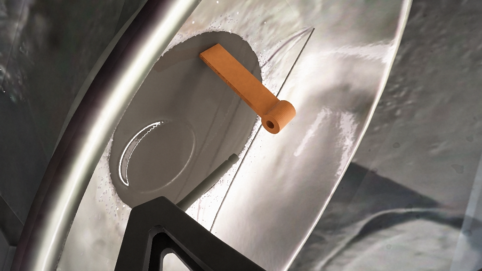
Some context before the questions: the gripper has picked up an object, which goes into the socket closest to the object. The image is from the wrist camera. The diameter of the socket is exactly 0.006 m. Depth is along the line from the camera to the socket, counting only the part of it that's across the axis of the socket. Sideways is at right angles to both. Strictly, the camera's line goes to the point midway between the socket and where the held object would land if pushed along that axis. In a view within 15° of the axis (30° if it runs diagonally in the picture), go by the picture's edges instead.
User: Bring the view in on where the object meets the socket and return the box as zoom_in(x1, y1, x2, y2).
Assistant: zoom_in(190, 90, 300, 200)
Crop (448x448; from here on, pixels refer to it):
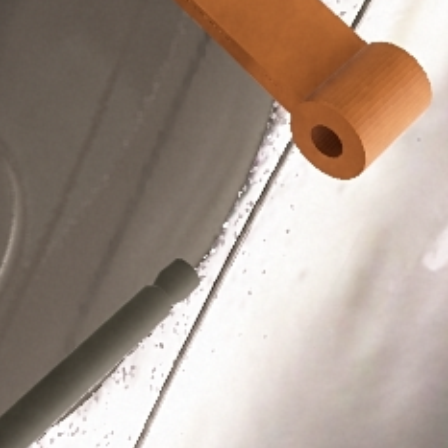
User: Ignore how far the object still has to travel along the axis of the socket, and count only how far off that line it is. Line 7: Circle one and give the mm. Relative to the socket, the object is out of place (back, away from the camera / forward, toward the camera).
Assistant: Forward, toward the camera, 4.6 mm
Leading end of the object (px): x=186, y=273
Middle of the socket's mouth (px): x=326, y=141
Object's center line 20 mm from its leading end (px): x=79, y=372
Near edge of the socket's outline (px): x=335, y=133
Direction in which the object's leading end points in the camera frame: [0.64, -0.56, 0.52]
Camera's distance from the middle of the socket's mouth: 16.4 cm
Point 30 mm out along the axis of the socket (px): x=198, y=260
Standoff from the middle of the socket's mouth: 35.0 mm
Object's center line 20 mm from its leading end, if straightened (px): x=78, y=372
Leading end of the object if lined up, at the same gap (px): x=174, y=282
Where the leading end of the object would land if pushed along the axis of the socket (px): x=341, y=129
